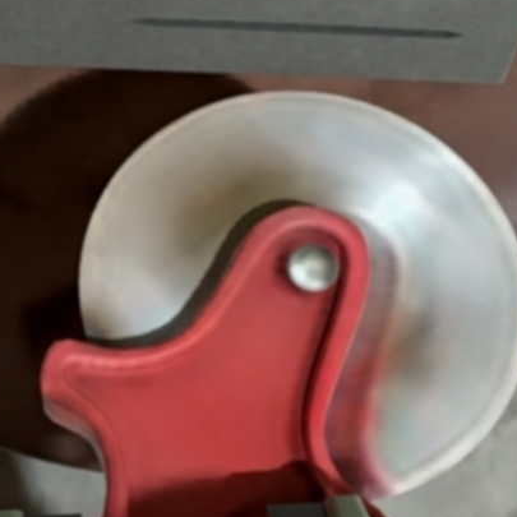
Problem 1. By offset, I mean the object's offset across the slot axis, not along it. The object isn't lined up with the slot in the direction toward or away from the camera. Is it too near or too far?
Too far
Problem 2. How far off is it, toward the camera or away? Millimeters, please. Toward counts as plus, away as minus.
-1.1 mm
